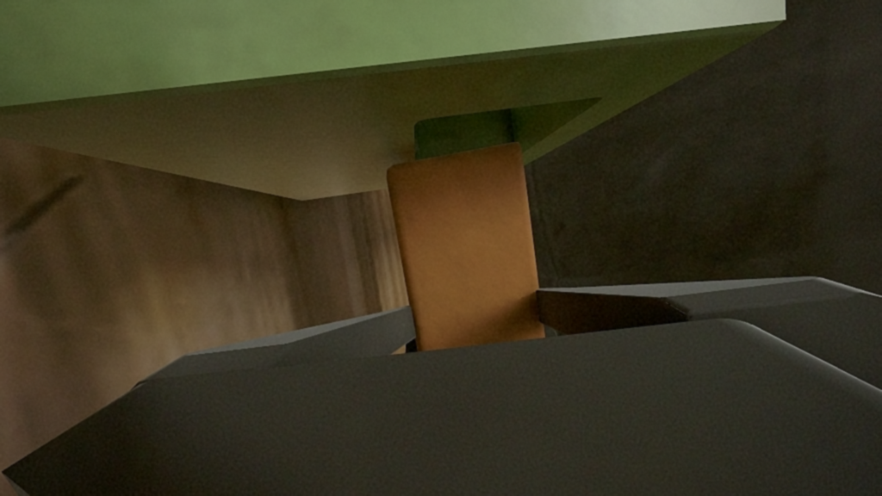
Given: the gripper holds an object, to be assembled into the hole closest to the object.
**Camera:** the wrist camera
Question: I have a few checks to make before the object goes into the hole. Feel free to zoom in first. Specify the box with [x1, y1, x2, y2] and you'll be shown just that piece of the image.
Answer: [260, 30, 650, 420]
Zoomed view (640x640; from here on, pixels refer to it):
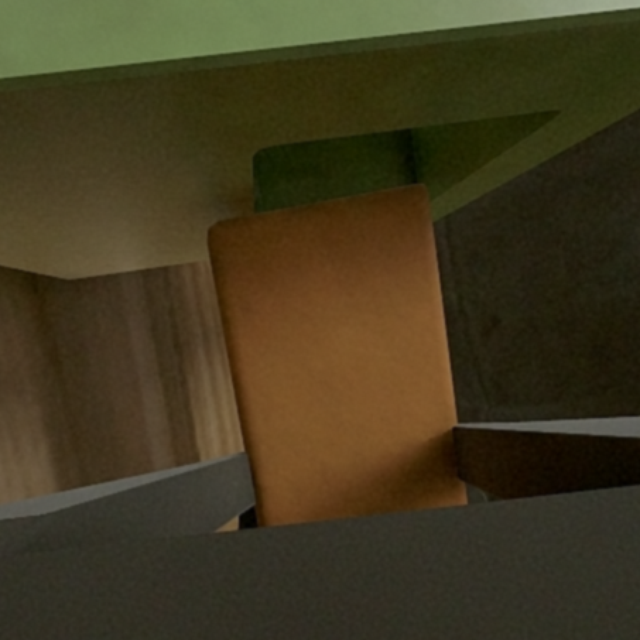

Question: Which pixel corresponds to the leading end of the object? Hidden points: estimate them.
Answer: (318, 223)

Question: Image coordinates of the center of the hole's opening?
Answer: (365, 188)

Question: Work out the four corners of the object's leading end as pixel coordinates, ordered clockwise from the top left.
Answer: (203, 220), (426, 178), (392, 224), (255, 249)

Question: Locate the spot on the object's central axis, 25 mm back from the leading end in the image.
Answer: (334, 329)

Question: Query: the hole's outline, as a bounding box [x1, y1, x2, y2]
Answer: [252, 108, 569, 231]

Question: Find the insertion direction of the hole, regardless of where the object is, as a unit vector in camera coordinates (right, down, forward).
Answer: [-0.15, -0.98, -0.09]

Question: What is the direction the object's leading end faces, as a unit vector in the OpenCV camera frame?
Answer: [-0.16, -0.98, -0.12]

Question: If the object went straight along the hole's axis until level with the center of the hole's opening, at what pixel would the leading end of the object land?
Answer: (316, 209)

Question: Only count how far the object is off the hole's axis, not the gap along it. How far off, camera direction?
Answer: 11.8 mm too far from the camera.

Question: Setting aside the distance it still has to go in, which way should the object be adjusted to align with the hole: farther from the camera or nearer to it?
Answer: Nearer

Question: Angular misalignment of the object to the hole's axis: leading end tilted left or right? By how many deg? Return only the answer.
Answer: 0°

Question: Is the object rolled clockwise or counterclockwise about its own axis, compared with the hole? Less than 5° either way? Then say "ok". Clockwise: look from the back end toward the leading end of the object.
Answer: counterclockwise

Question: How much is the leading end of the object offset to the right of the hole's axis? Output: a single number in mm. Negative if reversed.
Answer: -10.9

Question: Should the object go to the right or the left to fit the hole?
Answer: It should go to the right.

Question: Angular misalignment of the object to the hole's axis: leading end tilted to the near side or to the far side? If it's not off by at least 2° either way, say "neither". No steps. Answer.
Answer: neither

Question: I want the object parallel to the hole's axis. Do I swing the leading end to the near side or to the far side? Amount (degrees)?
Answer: 1° to the far side
